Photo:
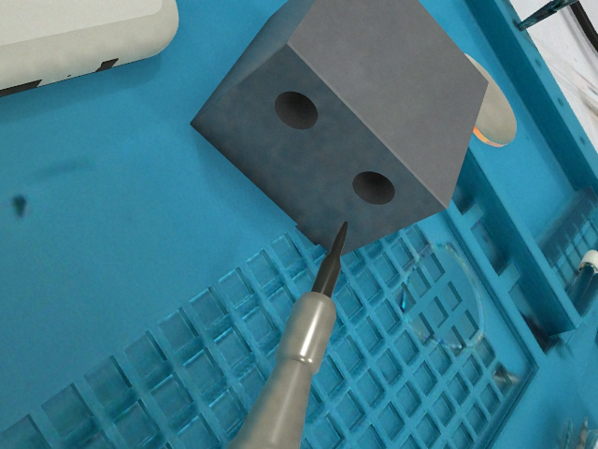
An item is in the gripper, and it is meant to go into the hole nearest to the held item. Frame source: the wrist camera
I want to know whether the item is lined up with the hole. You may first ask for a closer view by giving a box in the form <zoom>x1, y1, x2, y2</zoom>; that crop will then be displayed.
<zoom>240, 120, 460, 340</zoom>
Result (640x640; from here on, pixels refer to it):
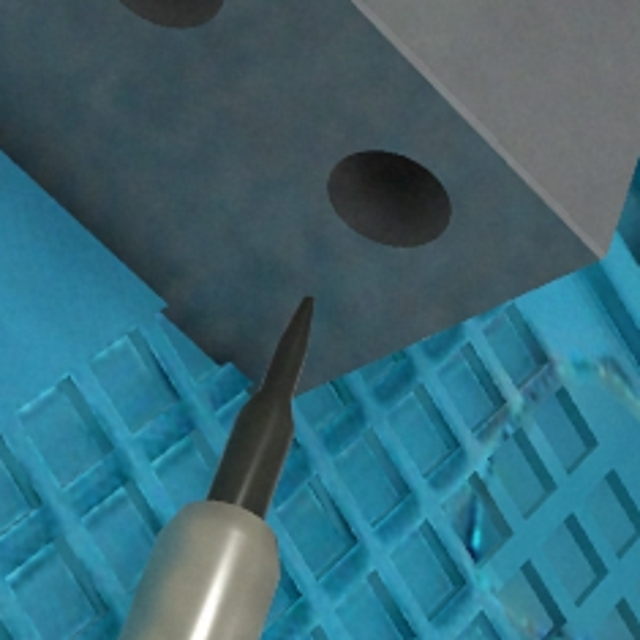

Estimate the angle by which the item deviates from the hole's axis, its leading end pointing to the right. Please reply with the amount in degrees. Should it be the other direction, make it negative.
-4

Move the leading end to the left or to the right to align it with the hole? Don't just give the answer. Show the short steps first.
Leading end at [309, 299], hole at [388, 199]
Gap along the axis ≈ 8.9 mm
Pushed straight in, it lands at [350, 207]
Its miss has a component of 31.8 px to the left
Scale that way ≈ 15.1 px/mm
Offset = 31.8 / 15.1 = 2.1 mm
So: right

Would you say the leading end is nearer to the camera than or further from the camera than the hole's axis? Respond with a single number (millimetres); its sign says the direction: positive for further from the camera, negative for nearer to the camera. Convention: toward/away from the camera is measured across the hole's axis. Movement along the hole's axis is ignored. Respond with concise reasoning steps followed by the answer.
Leading end at [309, 299], hole at [388, 199]
Gap along the axis ≈ 8.9 mm
Pushed straight in, it lands at [350, 207]
Its miss has a component of 22.8 px further from the camera
Scale that way ≈ 10.57 px/mm
Offset = 22.8 / 10.57 = 2.2 mm
So: 2.2

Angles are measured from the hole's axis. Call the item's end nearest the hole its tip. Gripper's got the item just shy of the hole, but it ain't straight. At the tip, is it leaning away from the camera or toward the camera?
Toward

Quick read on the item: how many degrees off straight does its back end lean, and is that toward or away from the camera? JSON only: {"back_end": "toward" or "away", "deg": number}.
{"back_end": "away", "deg": 5}

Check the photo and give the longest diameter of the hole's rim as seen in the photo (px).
129 px

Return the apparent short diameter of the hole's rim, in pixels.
90 px

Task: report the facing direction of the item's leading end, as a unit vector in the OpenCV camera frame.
[0.31, -0.76, 0.57]

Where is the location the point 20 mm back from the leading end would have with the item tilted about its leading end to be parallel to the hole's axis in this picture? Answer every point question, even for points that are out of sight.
[202, 536]
